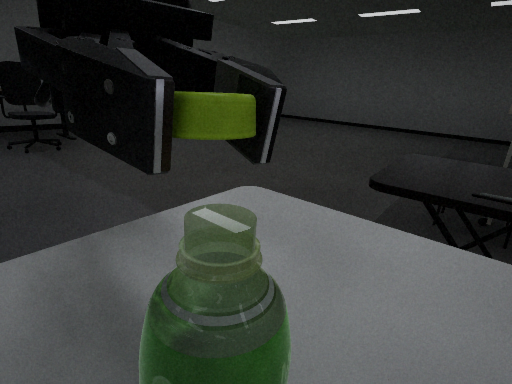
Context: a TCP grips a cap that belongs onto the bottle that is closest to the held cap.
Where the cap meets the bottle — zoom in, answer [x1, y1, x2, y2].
[80, 110, 310, 340]
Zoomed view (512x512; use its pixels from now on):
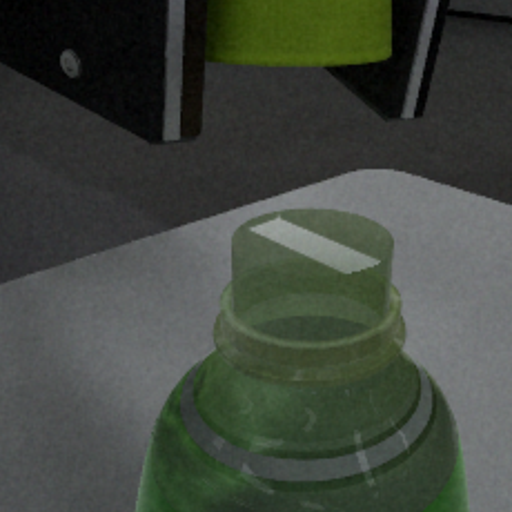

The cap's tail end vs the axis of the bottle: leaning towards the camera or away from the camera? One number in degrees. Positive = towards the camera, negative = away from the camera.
-3

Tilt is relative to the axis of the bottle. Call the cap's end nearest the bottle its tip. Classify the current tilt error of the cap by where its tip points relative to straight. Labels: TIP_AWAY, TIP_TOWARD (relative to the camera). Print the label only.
TIP_TOWARD

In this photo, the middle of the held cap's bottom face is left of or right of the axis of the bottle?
left

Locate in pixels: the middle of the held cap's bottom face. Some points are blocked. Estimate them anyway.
(286, 52)

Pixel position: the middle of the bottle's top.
(313, 238)

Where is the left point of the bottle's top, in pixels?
(230, 237)

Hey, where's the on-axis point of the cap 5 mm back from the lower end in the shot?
(286, 16)

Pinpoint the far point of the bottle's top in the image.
(313, 208)

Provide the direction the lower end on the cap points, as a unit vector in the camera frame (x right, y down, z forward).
[-0.03, 0.95, 0.30]

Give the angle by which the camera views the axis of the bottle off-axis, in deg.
65

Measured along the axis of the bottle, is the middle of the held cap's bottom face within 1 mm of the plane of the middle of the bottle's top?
no

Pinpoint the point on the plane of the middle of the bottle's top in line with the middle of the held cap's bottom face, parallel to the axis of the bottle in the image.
(283, 238)

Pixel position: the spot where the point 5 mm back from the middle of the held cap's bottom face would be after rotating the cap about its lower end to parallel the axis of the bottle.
(287, 16)
